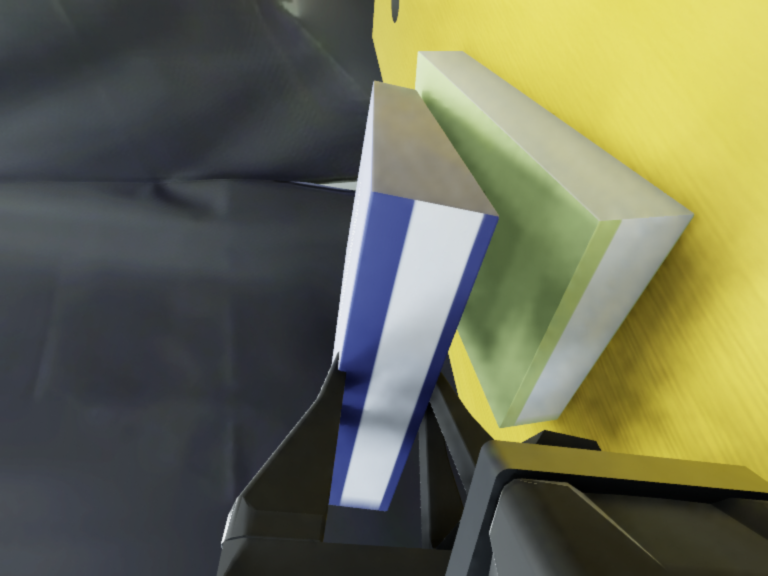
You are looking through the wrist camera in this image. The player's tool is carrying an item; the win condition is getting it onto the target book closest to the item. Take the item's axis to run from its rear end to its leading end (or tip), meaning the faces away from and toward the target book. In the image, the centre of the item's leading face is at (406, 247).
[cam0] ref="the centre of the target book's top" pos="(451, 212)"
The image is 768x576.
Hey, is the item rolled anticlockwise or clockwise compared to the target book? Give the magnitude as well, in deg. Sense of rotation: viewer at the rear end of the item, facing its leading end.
anticlockwise, 7.9 deg
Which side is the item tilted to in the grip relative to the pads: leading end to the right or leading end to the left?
right
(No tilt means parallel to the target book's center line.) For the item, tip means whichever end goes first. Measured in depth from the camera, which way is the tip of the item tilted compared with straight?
Toward the camera
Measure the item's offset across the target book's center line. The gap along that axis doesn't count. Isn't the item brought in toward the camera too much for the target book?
Yes
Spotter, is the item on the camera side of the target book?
Yes
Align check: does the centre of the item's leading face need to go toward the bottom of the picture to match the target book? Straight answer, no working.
no
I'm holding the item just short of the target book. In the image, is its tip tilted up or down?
Down
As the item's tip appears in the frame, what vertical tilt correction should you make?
Tip tilted up
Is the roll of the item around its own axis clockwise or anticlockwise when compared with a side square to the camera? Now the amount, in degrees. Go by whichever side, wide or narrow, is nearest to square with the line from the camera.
clockwise, 26.9 deg
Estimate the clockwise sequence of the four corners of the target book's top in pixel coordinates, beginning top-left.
(417, 50), (601, 220), (498, 429), (404, 209)
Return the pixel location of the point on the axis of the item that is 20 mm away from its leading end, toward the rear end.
(376, 242)
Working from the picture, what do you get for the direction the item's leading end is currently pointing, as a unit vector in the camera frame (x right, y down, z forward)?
[0.98, 0.15, 0.12]
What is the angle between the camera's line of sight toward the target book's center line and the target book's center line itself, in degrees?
69.9 deg
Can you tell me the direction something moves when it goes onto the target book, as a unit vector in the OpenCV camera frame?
[0.98, -0.10, 0.16]
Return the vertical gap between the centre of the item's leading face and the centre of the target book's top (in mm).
43 mm
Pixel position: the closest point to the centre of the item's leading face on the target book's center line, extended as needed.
(394, 216)
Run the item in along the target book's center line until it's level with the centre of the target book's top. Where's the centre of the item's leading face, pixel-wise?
(468, 241)
